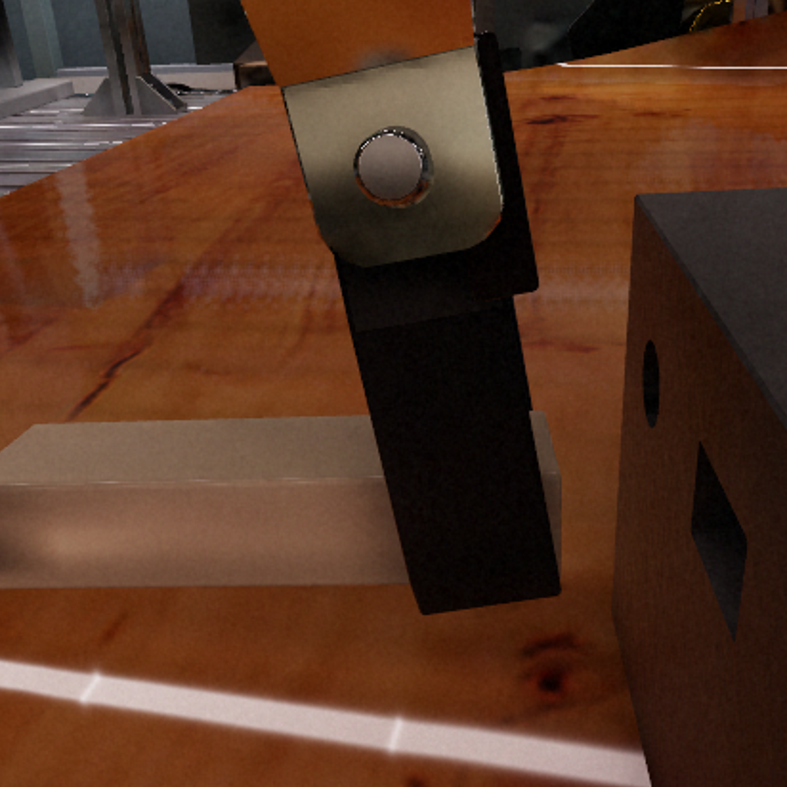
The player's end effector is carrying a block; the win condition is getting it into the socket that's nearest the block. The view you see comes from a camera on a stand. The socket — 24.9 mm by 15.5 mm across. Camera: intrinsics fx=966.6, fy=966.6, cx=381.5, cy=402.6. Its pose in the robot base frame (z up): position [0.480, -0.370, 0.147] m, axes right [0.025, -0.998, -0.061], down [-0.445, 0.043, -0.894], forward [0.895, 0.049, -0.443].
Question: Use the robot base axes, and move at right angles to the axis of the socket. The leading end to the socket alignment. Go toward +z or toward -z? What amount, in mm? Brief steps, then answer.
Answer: Move toward the bottom of the picture ≈ 6.2 mm, along [-0.55, 0.02, -0.84]
Move away from the viewer ≈ 3.0 mm, along [0.84, -0.03, -0.55]
z: 6.2 × -0.84 + 3.0 × -0.55 = -6.9 mm
=> -z, 6.9 mm
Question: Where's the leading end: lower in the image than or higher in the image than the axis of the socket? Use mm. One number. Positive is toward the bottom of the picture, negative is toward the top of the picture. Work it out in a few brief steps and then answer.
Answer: Leading end at [552, 491], socket at [715, 535]
Gap along the axis ≈ 21.4 mm
Pushed straight in, it lands at [719, 487]
Its miss has a component of 47.7 px toward the top of the picture
Scale that way ≈ 7.69 px/mm
Offset = 47.7 / 7.69 = 6.2 mm
=> -6.2
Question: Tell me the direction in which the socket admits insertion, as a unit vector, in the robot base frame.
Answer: [-0.04, -1.00, 0.00]
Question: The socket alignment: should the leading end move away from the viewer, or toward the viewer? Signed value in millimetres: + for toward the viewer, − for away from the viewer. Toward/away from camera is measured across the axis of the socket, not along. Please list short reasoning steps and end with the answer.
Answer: Leading end at [552, 491], socket at [715, 535]
Gap along the axis ≈ 21.4 mm
Pushed straight in, it lands at [719, 487]
Its miss has a component of 5.9 px toward the viewer
Scale that way ≈ 1.97 px/mm
Offset = 5.9 / 1.97 = 3.0 mm
=> -3.0
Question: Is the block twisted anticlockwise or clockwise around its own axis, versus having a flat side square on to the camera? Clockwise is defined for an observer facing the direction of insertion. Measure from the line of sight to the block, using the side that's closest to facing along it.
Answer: Clockwise
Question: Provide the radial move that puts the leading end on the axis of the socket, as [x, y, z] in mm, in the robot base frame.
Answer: [-0.9, 0.0, -6.8]
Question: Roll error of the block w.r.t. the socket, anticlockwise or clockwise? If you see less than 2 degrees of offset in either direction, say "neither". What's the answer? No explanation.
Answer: Anticlockwise
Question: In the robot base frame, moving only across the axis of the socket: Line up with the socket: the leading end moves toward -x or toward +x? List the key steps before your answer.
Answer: Move toward the bottom of the picture ≈ 6.2 mm, along [-0.55, 0.02, -0.84]
Move away from the viewer ≈ 3.0 mm, along [0.84, -0.03, -0.55]
x: 6.2 × -0.55 + 3.0 × 0.84 = -0.9 mm
=> -x
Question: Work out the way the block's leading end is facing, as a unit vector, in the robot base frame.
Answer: [-0.04, -1.00, 0.00]
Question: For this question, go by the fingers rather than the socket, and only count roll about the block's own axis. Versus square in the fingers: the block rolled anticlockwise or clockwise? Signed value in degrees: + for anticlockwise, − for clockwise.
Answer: 0
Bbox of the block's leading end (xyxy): [545, 409, 562, 585]
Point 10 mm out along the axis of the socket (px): [639, 536]
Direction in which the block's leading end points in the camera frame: [1.00, -0.03, -0.09]
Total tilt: 0 degrees
